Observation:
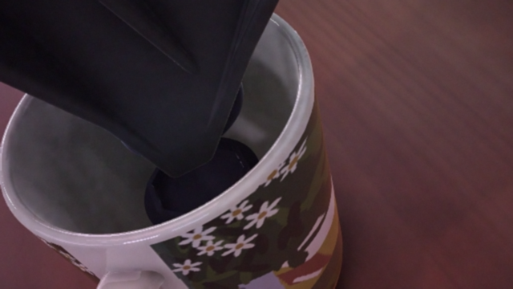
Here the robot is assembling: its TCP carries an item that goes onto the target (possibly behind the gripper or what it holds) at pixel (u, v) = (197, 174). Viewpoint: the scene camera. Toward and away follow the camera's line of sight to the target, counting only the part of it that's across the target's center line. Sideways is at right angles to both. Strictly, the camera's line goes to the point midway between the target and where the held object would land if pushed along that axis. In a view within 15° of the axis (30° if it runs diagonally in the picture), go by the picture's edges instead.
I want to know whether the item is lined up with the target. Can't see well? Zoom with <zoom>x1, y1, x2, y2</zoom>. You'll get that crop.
<zoom>60, 20, 320, 280</zoom>
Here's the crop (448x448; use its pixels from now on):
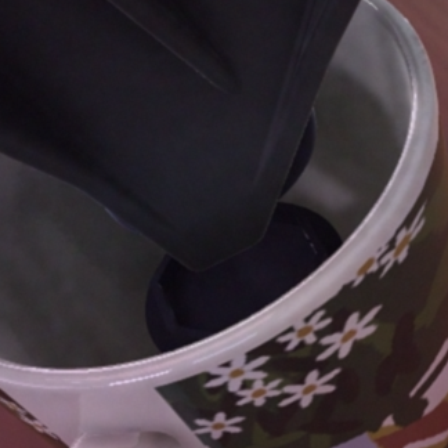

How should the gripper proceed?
Shift the item 4.7 mm left and 7.8 mm to the near side. Then slide it straight on.
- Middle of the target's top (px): (236, 266)
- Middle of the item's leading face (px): (206, 150)
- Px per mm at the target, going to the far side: 4.4
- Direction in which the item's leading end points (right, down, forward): [0.24, 0.64, 0.73]

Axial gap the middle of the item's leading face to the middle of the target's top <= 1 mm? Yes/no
No
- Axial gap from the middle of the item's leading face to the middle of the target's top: 18.2 mm
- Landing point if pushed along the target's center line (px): (245, 223)
